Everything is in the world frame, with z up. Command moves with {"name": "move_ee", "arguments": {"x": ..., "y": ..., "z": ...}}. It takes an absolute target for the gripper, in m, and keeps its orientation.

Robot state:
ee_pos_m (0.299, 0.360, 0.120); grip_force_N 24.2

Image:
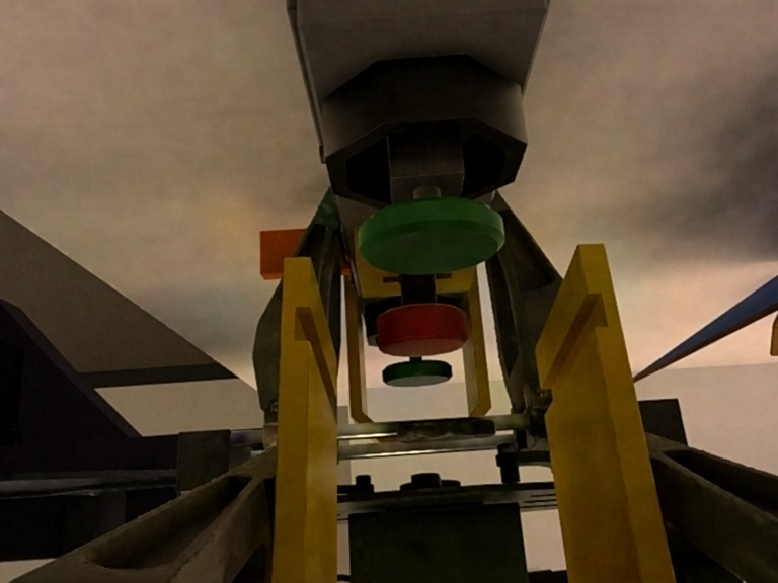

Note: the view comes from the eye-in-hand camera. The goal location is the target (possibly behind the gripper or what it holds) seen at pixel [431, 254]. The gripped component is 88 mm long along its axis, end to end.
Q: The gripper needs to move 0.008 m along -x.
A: {"name": "move_ee", "arguments": {"x": 0.291, "y": 0.360, "z": 0.120}}
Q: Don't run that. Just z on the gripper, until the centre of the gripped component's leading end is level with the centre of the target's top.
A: {"name": "move_ee", "arguments": {"x": 0.299, "y": 0.360, "z": 0.107}}
